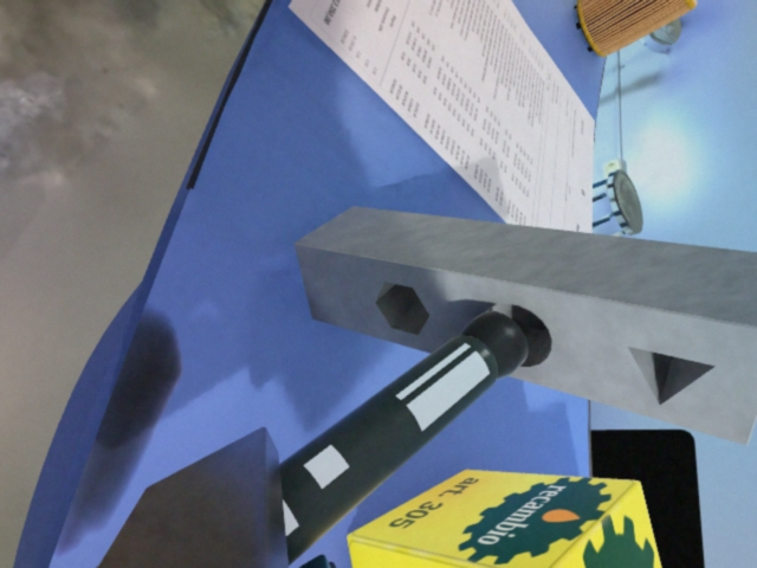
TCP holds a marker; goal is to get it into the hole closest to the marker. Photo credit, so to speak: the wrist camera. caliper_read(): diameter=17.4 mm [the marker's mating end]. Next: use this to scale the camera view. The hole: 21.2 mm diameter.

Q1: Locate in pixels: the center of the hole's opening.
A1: (514, 336)
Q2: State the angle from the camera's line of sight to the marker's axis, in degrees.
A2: 46°
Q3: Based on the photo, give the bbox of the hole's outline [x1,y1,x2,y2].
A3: [479, 304, 551, 366]
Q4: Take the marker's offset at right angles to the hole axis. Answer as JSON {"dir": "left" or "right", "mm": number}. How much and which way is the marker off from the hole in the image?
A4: {"dir": "left", "mm": 2.2}
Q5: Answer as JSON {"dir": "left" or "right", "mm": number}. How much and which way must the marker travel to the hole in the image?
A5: {"dir": "right", "mm": 2.2}
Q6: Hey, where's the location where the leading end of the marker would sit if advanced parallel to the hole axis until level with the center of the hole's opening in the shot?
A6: (508, 329)
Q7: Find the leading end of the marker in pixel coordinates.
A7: (504, 336)
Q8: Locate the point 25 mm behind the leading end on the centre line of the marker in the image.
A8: (447, 381)
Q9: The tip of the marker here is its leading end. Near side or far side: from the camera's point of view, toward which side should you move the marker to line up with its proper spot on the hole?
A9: Far side
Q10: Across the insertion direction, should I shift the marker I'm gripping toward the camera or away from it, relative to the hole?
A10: I should shift it away from the camera.
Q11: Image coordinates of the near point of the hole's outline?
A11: (531, 311)
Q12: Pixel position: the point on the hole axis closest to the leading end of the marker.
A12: (509, 343)
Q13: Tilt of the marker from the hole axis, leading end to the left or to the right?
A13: Right
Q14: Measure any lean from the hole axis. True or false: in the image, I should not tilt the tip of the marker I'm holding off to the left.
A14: False
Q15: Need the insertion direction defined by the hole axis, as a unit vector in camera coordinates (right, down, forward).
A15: [0.56, -0.47, 0.68]
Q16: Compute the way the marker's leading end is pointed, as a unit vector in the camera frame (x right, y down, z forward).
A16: [0.71, -0.39, 0.58]
